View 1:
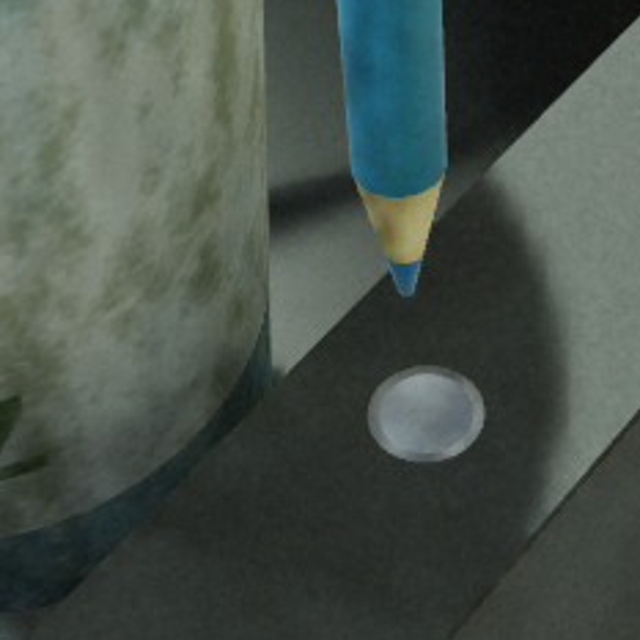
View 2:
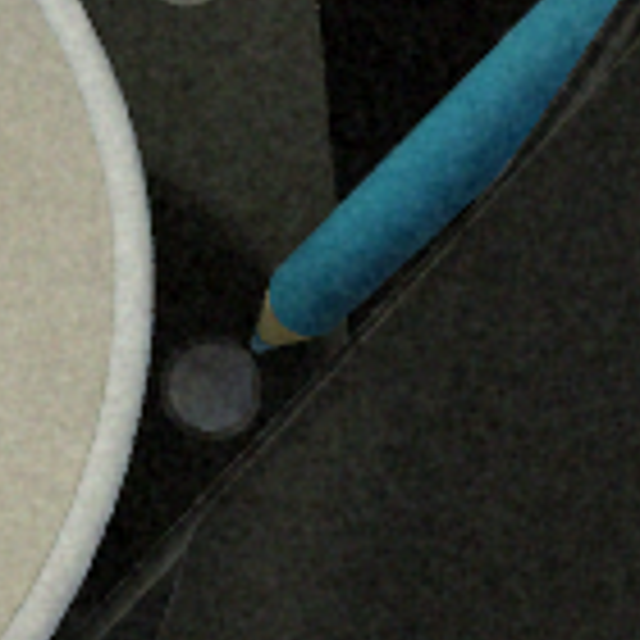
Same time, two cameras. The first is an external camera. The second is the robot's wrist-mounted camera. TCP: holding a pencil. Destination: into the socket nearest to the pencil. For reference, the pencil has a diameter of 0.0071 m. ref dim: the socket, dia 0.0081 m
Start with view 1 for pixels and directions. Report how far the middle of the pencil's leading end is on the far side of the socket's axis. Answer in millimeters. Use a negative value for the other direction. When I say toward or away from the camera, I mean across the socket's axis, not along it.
0.5
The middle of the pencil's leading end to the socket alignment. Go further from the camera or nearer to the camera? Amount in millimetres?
nearer, 0.5 mm
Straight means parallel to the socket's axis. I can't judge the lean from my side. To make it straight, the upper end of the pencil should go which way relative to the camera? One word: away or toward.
toward
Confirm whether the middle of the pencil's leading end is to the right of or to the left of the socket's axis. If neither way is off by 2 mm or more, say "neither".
neither
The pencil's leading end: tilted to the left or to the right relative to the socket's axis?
left
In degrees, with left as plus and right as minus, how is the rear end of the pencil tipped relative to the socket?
-2°
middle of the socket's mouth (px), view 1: [425, 413]
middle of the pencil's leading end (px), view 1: [406, 292]
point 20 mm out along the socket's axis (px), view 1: [410, 264]
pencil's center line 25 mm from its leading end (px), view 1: [392, 58]
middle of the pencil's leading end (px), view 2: [256, 345]
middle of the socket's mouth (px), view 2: [211, 386]
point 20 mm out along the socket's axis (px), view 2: [278, 334]
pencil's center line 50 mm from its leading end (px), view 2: [457, 151]
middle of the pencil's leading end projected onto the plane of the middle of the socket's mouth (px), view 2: [203, 387]
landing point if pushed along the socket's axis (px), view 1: [419, 408]
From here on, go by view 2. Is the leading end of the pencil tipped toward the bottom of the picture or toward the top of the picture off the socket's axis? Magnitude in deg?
down, 3°
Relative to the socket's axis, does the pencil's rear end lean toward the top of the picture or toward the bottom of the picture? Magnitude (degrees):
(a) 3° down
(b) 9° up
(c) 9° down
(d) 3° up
d
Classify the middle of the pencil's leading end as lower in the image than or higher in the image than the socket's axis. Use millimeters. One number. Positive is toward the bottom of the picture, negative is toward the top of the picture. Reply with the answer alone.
0.1
